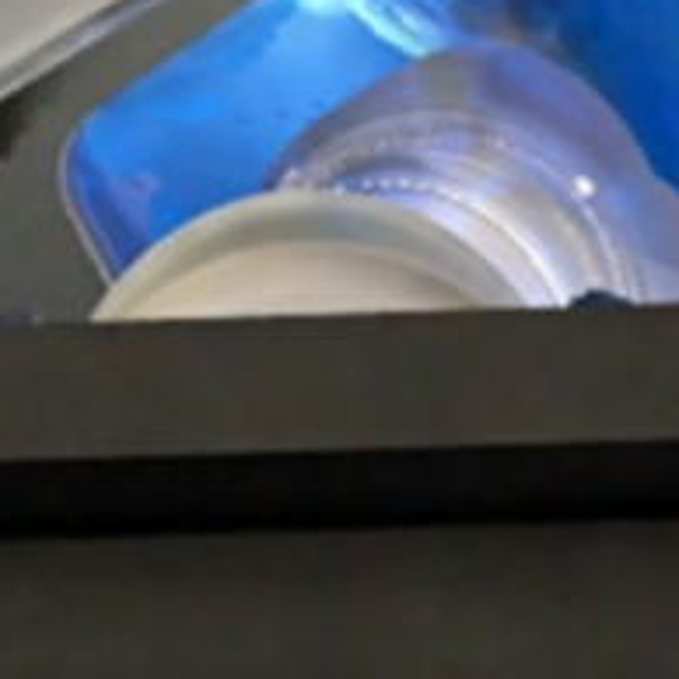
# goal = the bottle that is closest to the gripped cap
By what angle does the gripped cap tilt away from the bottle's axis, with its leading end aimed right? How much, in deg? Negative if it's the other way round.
-12
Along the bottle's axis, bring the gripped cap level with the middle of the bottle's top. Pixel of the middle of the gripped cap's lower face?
(351, 422)
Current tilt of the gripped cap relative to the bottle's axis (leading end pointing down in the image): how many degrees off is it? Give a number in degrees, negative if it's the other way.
2
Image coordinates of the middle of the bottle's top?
(387, 385)
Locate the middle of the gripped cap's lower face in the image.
(314, 477)
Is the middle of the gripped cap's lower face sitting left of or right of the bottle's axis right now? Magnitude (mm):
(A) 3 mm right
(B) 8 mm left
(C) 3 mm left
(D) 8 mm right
C
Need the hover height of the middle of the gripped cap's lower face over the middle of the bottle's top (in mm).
16
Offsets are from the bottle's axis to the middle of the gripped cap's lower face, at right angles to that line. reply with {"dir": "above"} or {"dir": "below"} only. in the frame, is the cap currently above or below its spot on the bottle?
{"dir": "below"}
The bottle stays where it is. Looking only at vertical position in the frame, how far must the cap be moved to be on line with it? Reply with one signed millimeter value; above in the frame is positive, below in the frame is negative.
+3 mm
